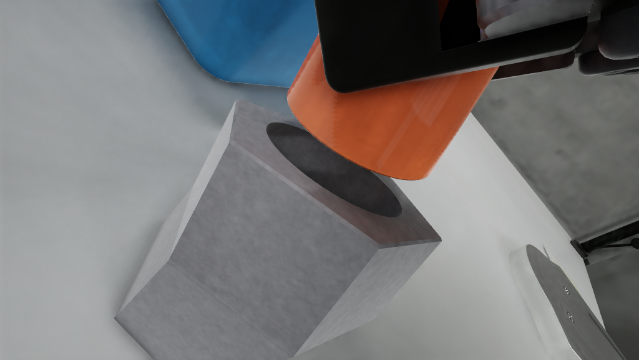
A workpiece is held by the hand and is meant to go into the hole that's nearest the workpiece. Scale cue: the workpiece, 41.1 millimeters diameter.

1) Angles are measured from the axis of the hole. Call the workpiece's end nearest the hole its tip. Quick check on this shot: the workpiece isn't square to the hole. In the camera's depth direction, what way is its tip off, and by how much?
Away from the camera, 14°
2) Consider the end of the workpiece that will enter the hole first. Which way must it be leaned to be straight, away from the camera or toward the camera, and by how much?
Toward the camera, 14°
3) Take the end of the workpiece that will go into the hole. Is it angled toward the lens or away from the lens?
Away from the lens
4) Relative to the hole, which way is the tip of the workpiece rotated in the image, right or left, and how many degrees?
Right, 3 degrees
